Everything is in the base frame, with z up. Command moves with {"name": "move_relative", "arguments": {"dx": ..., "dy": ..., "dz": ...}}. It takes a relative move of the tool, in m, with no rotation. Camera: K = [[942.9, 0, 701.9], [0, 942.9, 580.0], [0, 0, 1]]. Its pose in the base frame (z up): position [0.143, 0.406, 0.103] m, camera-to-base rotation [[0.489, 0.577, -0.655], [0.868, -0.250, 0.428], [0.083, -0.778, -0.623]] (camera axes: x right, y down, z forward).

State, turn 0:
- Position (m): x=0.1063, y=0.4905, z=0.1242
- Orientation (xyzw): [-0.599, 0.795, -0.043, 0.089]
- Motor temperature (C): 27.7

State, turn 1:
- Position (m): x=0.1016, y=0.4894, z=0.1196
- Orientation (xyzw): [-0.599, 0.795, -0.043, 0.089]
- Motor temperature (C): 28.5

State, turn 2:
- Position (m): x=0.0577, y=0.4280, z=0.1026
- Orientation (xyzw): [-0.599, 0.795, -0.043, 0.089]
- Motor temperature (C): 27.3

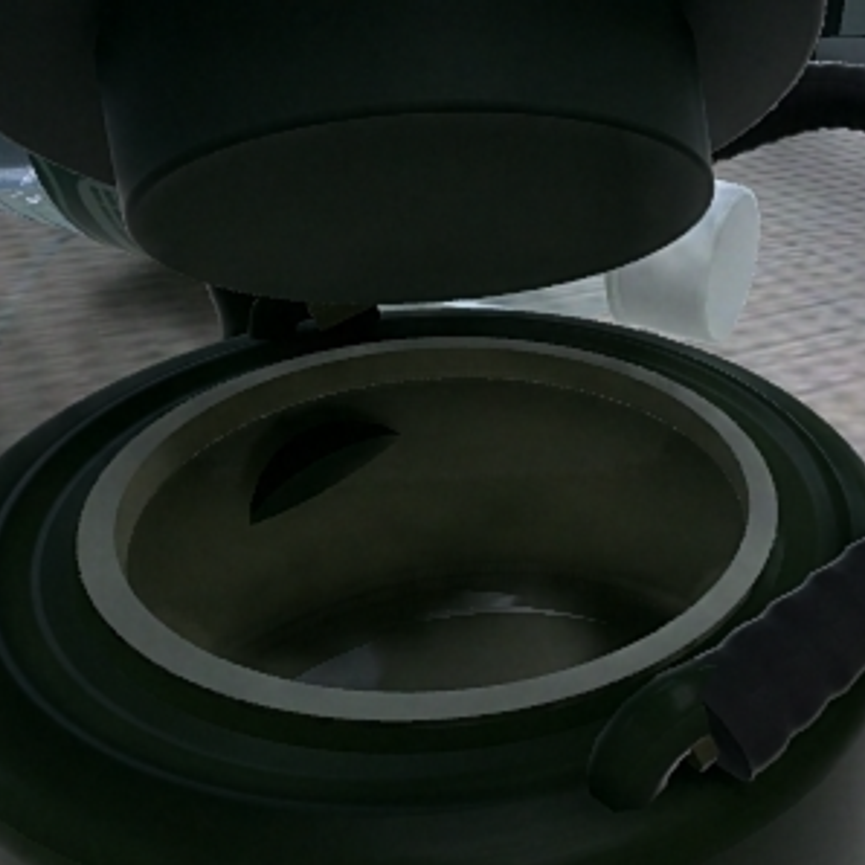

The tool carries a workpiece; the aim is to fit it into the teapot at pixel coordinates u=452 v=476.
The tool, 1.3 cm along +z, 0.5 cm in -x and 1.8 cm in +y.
{"name": "move_relative", "arguments": {"dx": -0.0050, "dy": 0.0180, "dz": 0.0130}}
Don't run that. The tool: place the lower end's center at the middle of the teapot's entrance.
{"name": "move_relative", "arguments": {"dx": -0.0003, "dy": -0.0010, "dz": -0.0218}}
